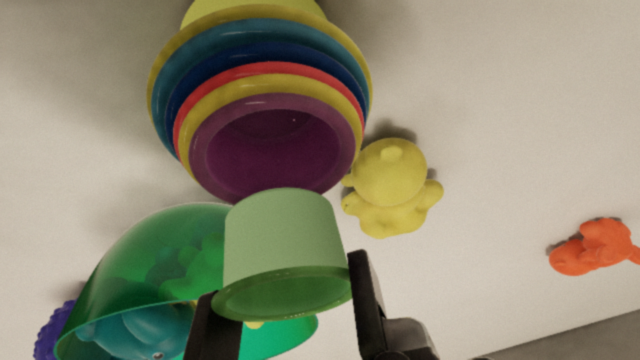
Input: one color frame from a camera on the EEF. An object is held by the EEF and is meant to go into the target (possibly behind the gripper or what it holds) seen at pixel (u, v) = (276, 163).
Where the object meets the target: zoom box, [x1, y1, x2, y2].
[140, 60, 410, 330]
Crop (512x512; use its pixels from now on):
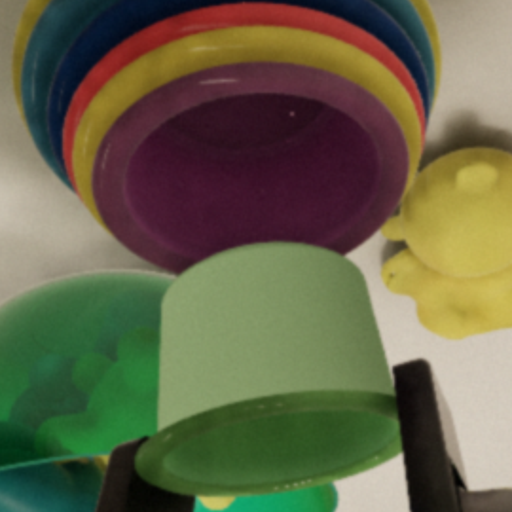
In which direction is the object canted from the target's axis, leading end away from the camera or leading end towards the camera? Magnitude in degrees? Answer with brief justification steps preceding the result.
If it were straight, the object would be seen about 57° from end-on
It's seen about 60° from end-on
Its tail end leans 60 - 57 = 3° away from the camera, so its leading end points towards the camera
Final answer: 3° towards
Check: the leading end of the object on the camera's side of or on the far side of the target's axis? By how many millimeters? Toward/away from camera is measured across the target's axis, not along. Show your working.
Leading end at [265, 291], target at [258, 196]
Gap along the axis ≈ 1.6 mm
Pushed straight in, it lands at [264, 285]
Its miss has a component of 88.6 px away from the camera
Scale that way ≈ 2.94 px/mm
Offset = 88.6 / 2.94 = 30.1 mm
Final answer: 30.1 mm to the far side
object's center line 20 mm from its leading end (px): [275, 376]
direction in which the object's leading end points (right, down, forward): [-0.16, -0.81, 0.56]
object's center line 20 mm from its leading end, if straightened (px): [275, 373]
